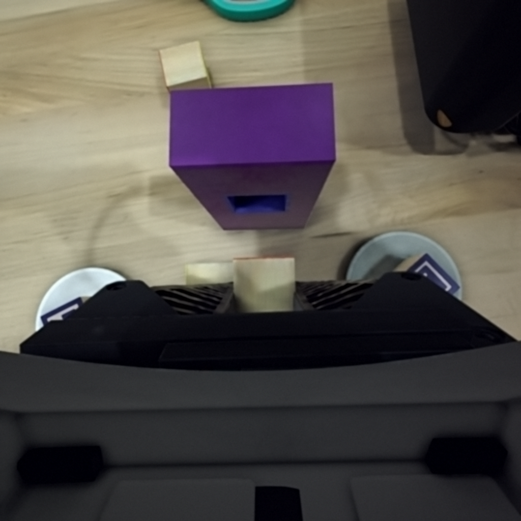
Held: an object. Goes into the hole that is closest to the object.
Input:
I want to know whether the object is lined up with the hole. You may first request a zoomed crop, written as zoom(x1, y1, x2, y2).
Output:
zoom(170, 160, 340, 330)
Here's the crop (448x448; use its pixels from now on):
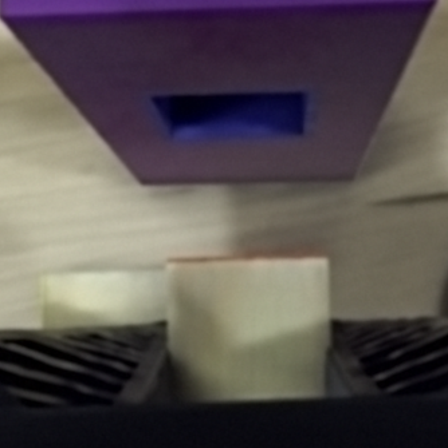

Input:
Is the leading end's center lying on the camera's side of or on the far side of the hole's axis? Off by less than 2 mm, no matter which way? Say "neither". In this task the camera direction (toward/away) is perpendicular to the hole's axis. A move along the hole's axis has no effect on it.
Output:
Camera's side

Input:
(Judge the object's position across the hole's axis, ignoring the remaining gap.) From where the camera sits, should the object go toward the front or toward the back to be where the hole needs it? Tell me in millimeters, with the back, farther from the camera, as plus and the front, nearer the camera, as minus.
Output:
+3.3 mm

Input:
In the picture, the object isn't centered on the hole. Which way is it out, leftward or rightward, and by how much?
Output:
Rightward, 2.2 mm

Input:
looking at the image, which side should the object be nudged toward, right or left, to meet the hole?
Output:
left

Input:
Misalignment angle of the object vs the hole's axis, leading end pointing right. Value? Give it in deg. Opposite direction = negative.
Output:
-1

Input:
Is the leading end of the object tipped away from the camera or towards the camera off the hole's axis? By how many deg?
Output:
Towards, 1°

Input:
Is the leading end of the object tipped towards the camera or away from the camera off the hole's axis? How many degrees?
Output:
Towards, 1°

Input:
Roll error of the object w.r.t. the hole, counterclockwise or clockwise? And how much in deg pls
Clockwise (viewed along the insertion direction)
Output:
Clockwise, 2°

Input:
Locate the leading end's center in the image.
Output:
(246, 263)

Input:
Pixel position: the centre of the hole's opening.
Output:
(233, 117)

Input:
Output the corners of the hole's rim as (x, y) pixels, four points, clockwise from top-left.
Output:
(149, 96), (309, 91), (304, 135), (171, 139)

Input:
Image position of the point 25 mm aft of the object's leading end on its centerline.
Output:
(250, 390)

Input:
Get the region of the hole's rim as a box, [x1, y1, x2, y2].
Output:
[149, 91, 309, 139]

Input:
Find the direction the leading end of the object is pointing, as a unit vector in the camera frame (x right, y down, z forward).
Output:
[-0.03, -1.00, 0.09]

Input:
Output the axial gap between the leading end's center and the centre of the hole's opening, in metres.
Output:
0.0307 m

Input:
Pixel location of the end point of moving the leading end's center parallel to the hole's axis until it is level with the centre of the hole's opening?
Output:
(244, 112)

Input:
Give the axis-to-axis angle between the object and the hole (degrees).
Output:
2°
